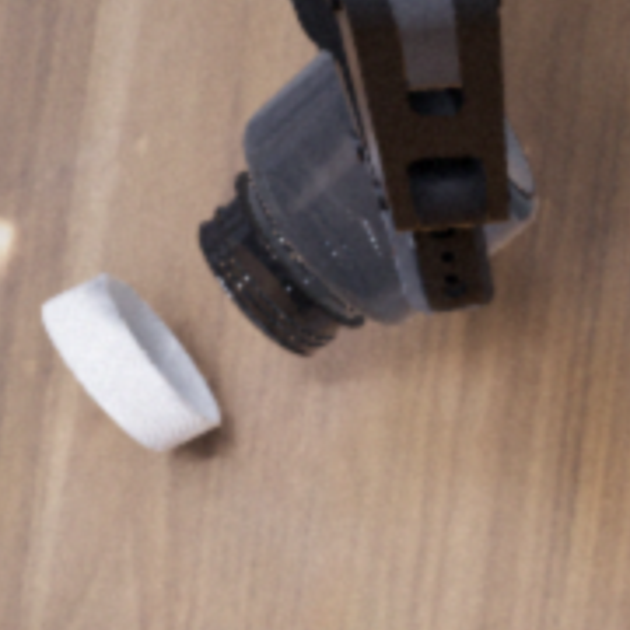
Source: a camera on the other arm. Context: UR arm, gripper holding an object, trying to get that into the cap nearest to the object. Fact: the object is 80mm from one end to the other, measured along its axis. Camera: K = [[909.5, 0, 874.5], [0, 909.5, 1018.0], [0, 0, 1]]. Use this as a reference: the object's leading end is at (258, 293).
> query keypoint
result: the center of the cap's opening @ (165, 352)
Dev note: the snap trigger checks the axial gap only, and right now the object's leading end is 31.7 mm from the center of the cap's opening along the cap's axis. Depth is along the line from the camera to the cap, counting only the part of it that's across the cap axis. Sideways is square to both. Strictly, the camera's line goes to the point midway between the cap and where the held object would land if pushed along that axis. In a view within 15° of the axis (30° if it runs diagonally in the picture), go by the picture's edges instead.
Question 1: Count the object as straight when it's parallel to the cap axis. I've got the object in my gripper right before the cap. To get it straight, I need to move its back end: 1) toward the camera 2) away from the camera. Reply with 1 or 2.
2
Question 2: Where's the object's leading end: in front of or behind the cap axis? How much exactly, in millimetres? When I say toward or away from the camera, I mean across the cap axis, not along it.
Can't tell exactly from this view: somewhere between 16.0 mm in front and 0.0 mm. A closer look or another angle would help.
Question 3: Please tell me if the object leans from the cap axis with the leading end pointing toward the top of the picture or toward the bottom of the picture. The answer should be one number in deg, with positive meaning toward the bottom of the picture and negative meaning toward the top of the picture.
9
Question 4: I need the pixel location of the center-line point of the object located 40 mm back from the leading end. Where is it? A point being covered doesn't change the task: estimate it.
(362, 202)
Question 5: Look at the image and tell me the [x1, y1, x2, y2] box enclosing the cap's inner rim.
[107, 279, 217, 418]
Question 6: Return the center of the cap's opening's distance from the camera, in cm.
37.2 cm
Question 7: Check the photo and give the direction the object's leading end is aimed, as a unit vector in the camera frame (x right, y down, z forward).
[-0.89, 0.35, 0.31]
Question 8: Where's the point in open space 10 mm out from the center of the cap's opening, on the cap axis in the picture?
(197, 336)
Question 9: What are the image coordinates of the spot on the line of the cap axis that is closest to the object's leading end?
(267, 301)
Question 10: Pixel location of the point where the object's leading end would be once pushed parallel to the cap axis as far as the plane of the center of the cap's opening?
(154, 344)
